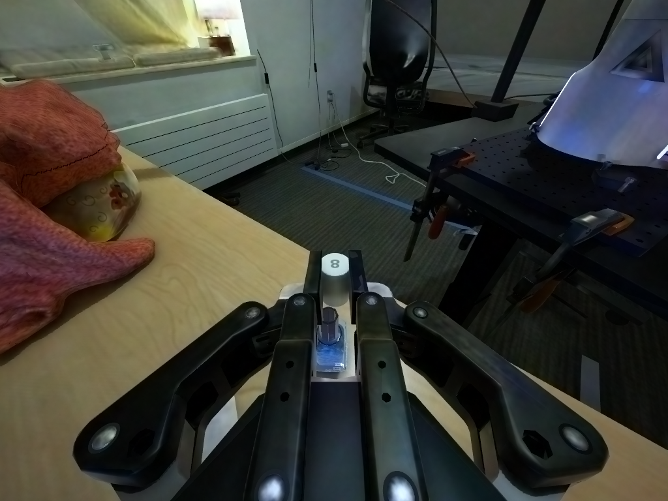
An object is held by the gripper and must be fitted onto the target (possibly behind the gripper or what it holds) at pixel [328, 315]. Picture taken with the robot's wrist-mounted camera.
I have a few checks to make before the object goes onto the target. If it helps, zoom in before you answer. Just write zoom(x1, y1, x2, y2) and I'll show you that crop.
zoom(280, 240, 380, 340)
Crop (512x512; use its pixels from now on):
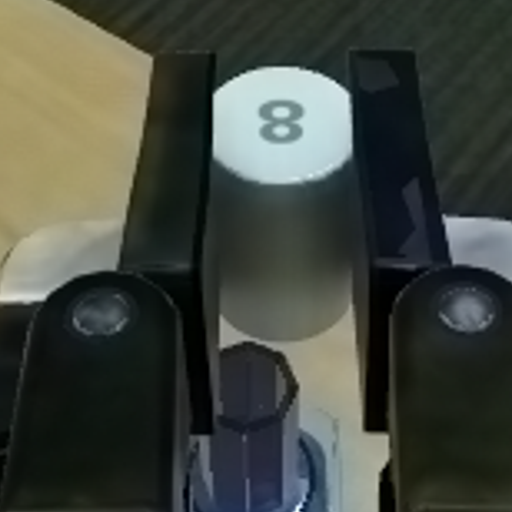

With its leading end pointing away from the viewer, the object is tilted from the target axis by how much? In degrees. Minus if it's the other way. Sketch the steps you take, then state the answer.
If it were straight, the object would be seen about 35° from end-on
It's seen about 36° from end-on
Its top leans 36 - 35 = 1° away from the viewer, so its leading end points toward the viewer
=> -1

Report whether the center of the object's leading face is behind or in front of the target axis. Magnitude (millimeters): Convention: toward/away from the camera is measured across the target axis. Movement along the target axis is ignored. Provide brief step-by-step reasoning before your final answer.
Leading end at (282, 279), target at (246, 385)
Gap along the axis ≈ 20.1 mm
Pushed straight on, it lands at (282, 369)
Its miss has a component of 14.8 px away from the viewer
Scale that way ≈ 6.85 px/mm
Offset = 14.8 / 6.85 = 2.2 mm
=> 2.2 mm behind
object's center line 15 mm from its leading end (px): (282, 198)
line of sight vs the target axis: 30°
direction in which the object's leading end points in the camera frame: [0.01, 0.72, 0.69]
